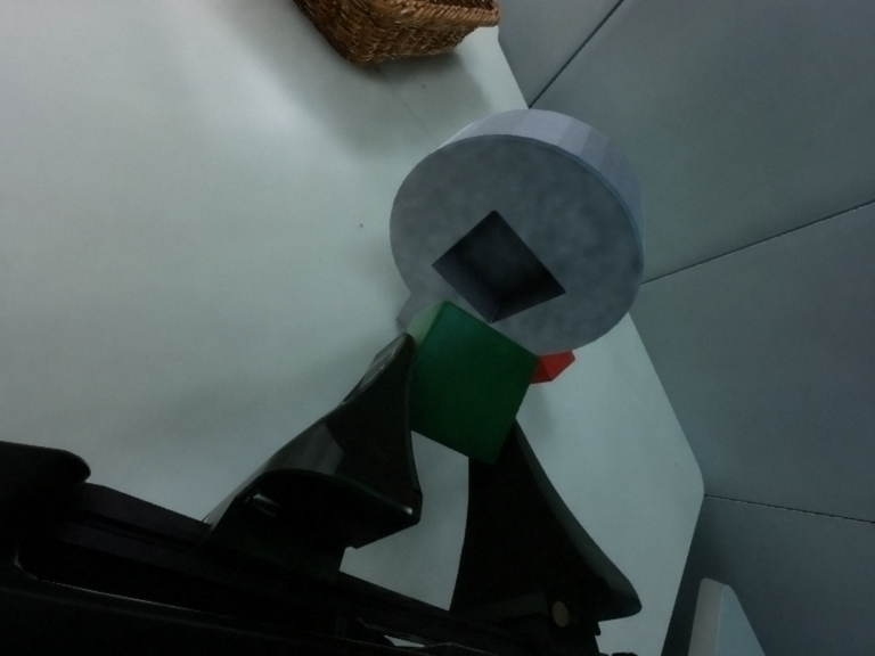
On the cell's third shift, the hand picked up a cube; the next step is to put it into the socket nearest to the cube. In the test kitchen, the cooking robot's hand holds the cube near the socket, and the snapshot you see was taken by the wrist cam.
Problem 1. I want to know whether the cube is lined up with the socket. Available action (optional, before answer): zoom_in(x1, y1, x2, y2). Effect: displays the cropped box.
zoom_in(260, 170, 660, 570)
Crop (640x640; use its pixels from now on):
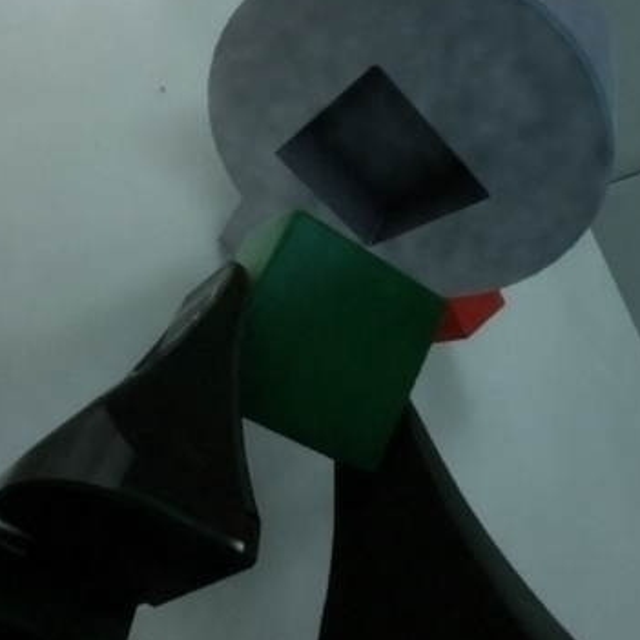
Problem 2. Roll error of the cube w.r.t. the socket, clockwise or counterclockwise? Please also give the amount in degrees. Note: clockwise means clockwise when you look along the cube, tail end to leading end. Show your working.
Across its leading end, its midline runs from (270, 218) to (399, 297)
Matched to the socket, that would run from (272, 218) to (395, 297)
So it's rolled about 5° counterclockwise
Answer: 5° counterclockwise
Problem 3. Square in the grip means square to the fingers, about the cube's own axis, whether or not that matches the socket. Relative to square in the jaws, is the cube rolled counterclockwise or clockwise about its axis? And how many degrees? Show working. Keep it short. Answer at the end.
Across its leading end, its midline runs from (270, 218) to (399, 297)
Square in the fingers, that would run from (273, 217) to (394, 297)
So it's rolled about 7° counterclockwise
Answer: 7° counterclockwise
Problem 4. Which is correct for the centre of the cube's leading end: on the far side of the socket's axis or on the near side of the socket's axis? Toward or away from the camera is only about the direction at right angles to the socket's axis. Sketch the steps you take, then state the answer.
Leading end at (337, 260), socket at (371, 173)
Gap along the axis ≈ 31.2 mm
Pushed straight in, it lands at (372, 195)
Its miss has a component of 20.1 px to the far side
Scale that way ≈ 2.2 px/mm
Offset = 20.1 / 2.2 = 9.1 mm
Answer: far side
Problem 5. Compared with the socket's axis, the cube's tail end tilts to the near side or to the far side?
far side
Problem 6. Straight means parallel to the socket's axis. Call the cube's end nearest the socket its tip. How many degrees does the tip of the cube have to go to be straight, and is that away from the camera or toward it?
22°, away from the camera
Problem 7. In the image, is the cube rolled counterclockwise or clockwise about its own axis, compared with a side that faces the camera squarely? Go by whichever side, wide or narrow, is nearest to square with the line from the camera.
clockwise
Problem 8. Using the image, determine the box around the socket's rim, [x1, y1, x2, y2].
[273, 62, 492, 247]
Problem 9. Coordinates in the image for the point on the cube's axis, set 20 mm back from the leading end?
(309, 318)
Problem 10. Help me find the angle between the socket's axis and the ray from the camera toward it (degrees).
42
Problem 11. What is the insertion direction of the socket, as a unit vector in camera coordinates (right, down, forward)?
[0.45, -0.71, 0.55]
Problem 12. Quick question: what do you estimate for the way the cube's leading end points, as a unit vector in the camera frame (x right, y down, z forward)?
[0.46, -0.87, 0.20]
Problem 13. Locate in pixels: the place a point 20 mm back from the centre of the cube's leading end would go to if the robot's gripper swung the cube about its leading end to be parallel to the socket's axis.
(311, 310)
